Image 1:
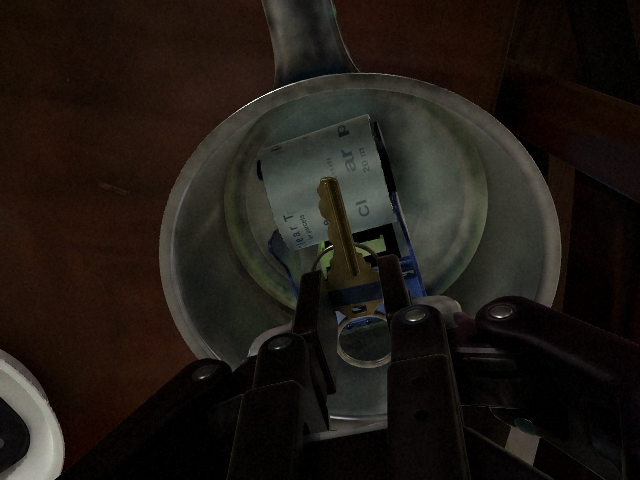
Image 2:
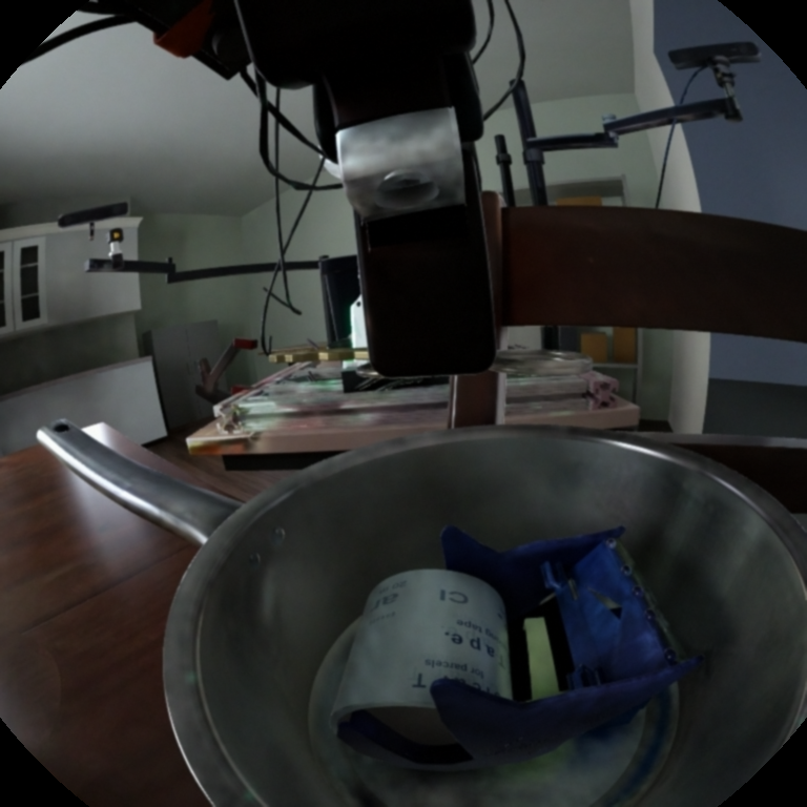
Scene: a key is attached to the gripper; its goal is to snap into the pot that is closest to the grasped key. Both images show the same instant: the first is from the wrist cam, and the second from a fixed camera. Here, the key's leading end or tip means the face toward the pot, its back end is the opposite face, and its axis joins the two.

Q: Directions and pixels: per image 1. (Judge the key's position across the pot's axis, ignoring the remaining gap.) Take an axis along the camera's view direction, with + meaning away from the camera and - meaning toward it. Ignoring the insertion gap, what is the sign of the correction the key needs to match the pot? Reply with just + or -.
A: +

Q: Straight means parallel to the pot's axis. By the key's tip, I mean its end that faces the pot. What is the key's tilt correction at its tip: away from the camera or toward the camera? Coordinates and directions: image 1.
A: The tip needs 2.8° away from the camera.

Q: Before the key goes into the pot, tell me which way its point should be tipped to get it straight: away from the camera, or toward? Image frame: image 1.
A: Away
